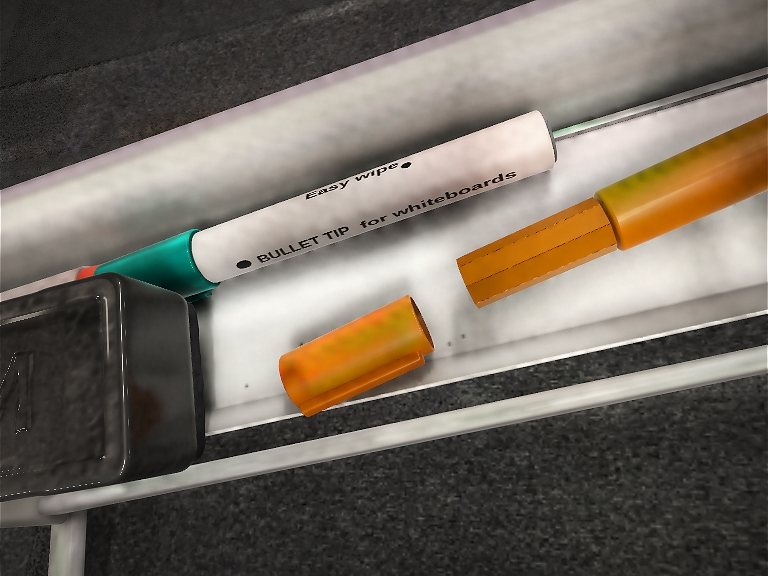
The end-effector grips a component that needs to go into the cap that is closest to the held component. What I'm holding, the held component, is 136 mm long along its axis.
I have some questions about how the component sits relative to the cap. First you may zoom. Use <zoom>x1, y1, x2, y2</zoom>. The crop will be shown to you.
<zoom>210, 100, 570, 460</zoom>
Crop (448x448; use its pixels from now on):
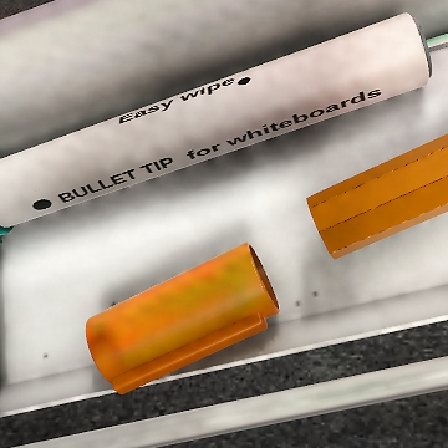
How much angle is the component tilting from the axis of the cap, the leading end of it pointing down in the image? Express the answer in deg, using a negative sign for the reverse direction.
-1
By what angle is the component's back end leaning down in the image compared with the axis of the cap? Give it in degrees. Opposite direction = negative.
+1
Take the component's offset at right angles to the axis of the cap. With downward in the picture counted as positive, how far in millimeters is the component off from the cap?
-4.2 mm
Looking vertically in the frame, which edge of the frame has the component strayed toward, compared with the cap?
The top edge
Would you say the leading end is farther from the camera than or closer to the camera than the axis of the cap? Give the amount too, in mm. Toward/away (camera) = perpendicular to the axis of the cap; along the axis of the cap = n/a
Can't tell exactly from this view: probably between 9.0 mm closer and 4.0 mm farther. A closer look or another angle would help.
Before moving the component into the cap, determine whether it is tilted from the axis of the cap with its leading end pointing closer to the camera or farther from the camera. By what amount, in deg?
6° farther
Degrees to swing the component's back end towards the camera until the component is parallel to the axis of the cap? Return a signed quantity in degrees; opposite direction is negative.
-6
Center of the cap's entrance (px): (263, 276)
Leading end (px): (320, 228)
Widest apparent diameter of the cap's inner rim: 71 px
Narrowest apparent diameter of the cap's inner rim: 6 px
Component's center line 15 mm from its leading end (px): (390, 198)
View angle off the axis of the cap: 85°
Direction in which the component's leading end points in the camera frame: [-0.89, 0.40, 0.23]
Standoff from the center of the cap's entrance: 14.7 mm
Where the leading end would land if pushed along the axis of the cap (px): (254, 258)
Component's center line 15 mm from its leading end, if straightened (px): (389, 197)
